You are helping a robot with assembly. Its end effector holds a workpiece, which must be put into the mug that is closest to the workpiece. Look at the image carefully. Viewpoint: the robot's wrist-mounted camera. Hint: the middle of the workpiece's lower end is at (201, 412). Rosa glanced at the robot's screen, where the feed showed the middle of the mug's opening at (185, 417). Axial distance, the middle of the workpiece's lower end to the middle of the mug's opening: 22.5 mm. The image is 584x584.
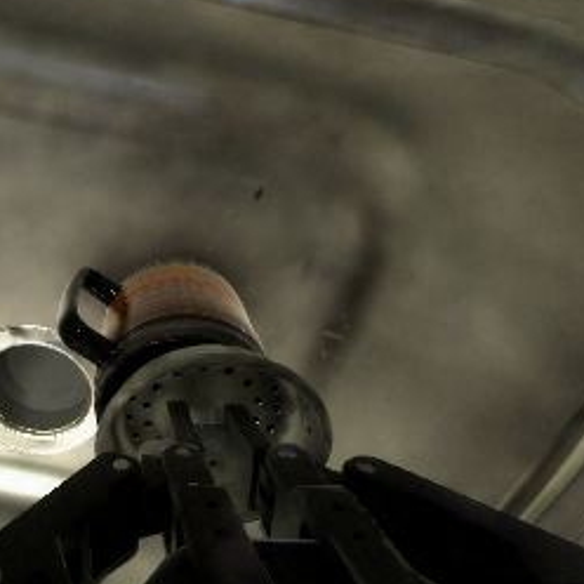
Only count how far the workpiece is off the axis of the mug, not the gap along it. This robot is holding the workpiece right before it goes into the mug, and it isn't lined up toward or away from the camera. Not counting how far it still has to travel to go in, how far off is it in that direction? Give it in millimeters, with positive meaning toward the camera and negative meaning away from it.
+19.0 mm

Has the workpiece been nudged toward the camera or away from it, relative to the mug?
Toward it

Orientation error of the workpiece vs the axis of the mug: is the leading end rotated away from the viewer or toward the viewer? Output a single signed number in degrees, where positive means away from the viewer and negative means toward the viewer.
-4

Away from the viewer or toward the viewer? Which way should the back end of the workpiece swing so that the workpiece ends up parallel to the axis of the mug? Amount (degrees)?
toward, 4 degrees

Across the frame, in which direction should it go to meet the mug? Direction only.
left

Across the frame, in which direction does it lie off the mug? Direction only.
right
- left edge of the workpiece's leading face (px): (123, 423)
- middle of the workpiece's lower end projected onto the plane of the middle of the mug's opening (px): (195, 381)
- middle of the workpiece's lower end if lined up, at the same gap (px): (190, 450)
